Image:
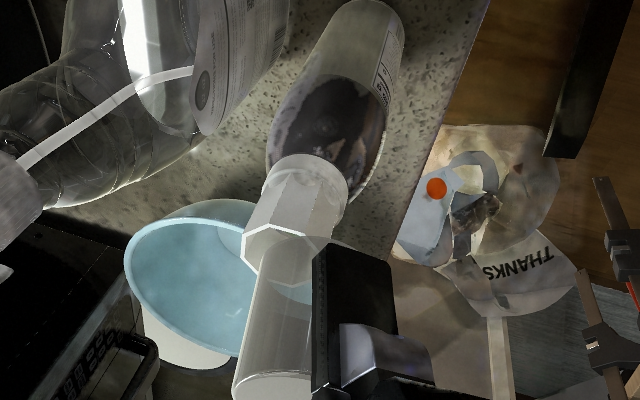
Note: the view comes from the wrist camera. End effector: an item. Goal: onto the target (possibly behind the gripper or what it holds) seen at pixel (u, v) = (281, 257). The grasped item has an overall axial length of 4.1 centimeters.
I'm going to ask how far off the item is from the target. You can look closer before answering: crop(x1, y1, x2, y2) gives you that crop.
crop(180, 120, 460, 400)
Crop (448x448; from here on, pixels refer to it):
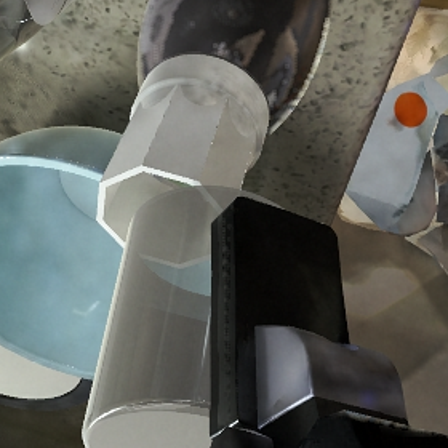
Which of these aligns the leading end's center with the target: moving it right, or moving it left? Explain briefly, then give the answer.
Leading end at (218, 247), target at (162, 220)
Gap along the axis ≈ 7.3 mm
Pushed straight on, it lands at (226, 220)
Its miss has a component of 60.7 px right
Scale that way ≈ 4.87 px/mm
Offset = 60.7 / 4.87 = 12.5 mm
Answer: left
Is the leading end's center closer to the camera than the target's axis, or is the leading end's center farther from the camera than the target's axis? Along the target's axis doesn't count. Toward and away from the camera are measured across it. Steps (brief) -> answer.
Leading end at (218, 247), target at (162, 220)
Gap along the axis ≈ 7.3 mm
Pushed straight on, it lands at (226, 220)
Its miss has a component of 19.8 px closer to the camera
Scale that way ≈ 3.25 px/mm
Offset = 19.8 / 3.25 = 6.1 mm
Answer: closer
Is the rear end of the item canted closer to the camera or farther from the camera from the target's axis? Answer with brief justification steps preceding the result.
Leading end at (218, 247)
30 mm back along its center line: (196, 392)
If it were straight, that would be at (179, 384)
The difference has a component of 3.6 px farther from the camera
At about 3.19 px/mm, that's 3.6 / 3.19 = 1.1 mm
Its rear end leans asin(1.1 / 30) = 2° that way, so its leading end points closer to the camera
Answer: farther
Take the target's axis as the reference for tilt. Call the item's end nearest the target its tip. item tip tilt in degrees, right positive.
-6
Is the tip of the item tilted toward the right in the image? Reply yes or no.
no
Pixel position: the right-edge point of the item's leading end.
(306, 269)
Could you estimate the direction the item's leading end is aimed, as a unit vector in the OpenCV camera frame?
[0.11, -0.68, 0.72]
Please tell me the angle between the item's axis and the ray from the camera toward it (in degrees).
53
